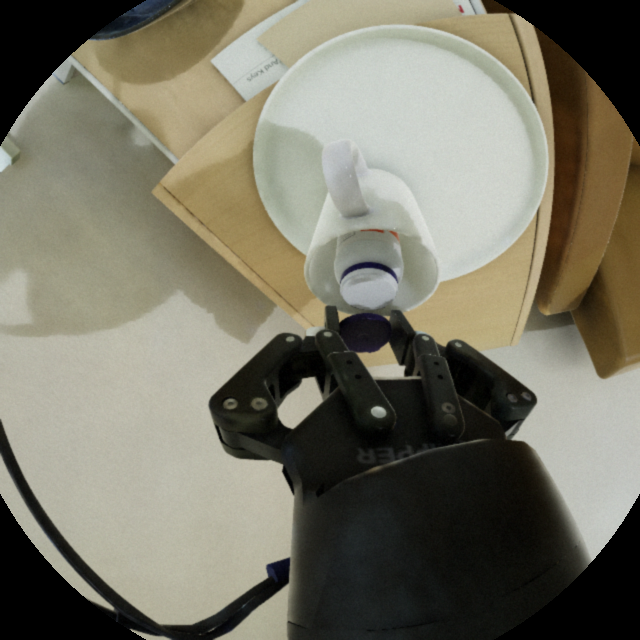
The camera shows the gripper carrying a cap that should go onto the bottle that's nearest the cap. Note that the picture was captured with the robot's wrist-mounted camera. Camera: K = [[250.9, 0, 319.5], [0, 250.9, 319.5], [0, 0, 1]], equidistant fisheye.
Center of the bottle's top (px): [369, 295]
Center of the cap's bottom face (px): [363, 332]
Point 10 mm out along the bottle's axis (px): [369, 308]
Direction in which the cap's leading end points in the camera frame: [0.02, -0.76, 0.65]
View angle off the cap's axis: 53.0°
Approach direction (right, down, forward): [0.11, -0.86, 0.51]
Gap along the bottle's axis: 17.6 mm
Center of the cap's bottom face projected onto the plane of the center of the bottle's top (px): [364, 310]
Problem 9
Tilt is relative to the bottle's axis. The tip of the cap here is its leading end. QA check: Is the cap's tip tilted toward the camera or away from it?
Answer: The tip is tilted 8.9° away from the camera.
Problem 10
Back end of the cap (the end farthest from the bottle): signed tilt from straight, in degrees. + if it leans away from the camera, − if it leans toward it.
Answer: -8.9°
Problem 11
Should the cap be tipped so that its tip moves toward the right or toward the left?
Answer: Its tip should move toward the right.
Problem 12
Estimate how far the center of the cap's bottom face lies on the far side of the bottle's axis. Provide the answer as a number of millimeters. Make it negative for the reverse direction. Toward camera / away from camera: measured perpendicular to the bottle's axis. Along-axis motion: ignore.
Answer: 17.9
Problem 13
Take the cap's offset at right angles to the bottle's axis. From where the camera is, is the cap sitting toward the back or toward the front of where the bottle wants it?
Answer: back
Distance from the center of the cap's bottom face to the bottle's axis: 18.2 mm
